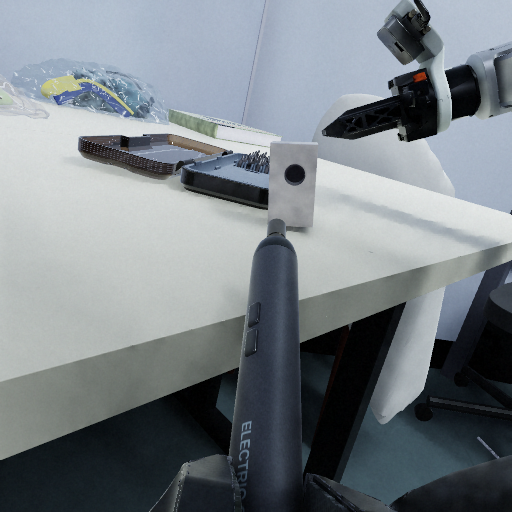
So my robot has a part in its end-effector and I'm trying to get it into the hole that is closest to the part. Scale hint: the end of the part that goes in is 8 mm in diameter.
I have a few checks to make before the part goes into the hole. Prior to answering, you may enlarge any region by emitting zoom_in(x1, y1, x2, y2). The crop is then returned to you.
zoom_in(200, 120, 350, 270)
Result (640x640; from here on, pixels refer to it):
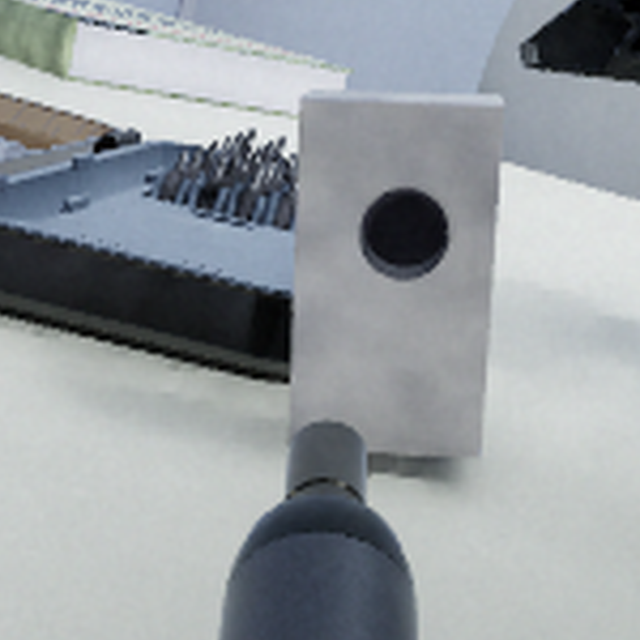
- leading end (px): (327, 452)
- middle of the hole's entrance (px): (404, 234)
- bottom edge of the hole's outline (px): (402, 280)
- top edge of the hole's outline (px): (405, 188)
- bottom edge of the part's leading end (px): (327, 486)
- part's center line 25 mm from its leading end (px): (319, 614)
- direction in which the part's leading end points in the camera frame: [0.07, -0.60, 0.80]
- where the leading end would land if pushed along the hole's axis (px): (368, 284)
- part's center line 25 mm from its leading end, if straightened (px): (309, 525)
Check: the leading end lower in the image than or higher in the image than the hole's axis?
lower
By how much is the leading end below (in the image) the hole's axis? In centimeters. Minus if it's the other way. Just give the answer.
+0.74
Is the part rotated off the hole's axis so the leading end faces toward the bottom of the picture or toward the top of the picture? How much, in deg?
up, 19°
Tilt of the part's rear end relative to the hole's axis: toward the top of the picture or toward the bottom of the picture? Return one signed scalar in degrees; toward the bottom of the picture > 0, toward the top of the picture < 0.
+19
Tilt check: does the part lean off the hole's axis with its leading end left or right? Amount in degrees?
left, 2°
